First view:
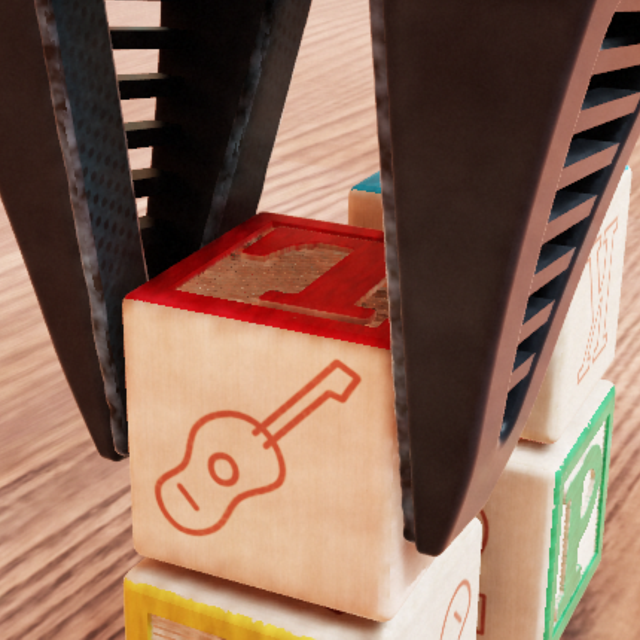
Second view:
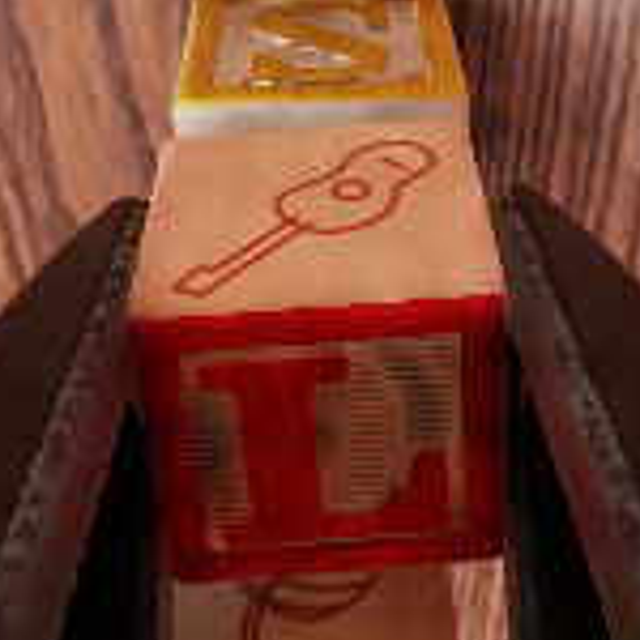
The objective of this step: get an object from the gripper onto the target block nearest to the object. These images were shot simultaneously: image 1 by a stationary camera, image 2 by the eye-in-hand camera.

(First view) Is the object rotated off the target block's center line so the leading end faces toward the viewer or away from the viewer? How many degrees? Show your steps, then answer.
If it were straight, the object would be seen about 59° from end-on
It's seen about 58° from end-on
Its tail end leans 59 - 58 = 1° toward the viewer, so its leading end points away from the viewer
So: 1° away
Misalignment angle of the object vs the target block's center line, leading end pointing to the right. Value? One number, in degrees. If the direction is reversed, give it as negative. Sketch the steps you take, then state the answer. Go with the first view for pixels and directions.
Leading end at (318, 520)
20 mm back along its center line: (318, 355)
If it were straight, that would be at (320, 354)
The difference has a component of 1.7 px to the left
At about 9.47 px/mm, that's 1.7 / 9.47 = 0.2 mm
Its tail end leans asin(0.2 / 20) = 1° that way, so its leading end points to the right
So: 1
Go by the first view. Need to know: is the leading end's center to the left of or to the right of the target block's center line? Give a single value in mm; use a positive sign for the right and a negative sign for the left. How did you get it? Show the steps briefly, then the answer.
Leading end at (318, 520), target block at (309, 542)
Gap along the axis ≈ 1.9 mm
Pushed straight on, it lands at (317, 536)
Its miss has a component of 8.1 px to the right
Scale that way ≈ 9.08 px/mm
Offset = 8.1 / 9.08 = 0.9 mm
So: 0.9
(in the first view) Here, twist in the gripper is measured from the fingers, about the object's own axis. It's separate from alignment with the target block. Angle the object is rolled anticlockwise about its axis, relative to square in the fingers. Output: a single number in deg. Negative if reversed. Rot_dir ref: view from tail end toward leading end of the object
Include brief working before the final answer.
Across its leading end, its midline runs from (200, 491) to (445, 553)
Square in the fingers, that would run from (203, 488) to (442, 556)
So it's rolled about 2° anticlockwise
So: 2
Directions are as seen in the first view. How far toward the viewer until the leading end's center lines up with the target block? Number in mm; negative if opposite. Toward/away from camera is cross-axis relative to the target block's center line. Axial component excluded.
1.3
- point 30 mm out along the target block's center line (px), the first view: (312, 287)
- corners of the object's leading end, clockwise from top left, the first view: (128, 557), (261, 434), (490, 487), (391, 631)
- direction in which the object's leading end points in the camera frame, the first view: [-0.01, 0.95, 0.32]
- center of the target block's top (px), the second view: (325, 225)
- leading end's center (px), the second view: (324, 248)
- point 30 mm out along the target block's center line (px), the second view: (330, 428)
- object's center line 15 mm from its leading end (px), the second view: (326, 339)
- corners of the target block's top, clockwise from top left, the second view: (168, 103), (472, 95), (463, 332), (193, 343)
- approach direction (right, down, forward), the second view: [-0.06, -0.49, 0.87]
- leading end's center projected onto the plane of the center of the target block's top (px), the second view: (324, 238)
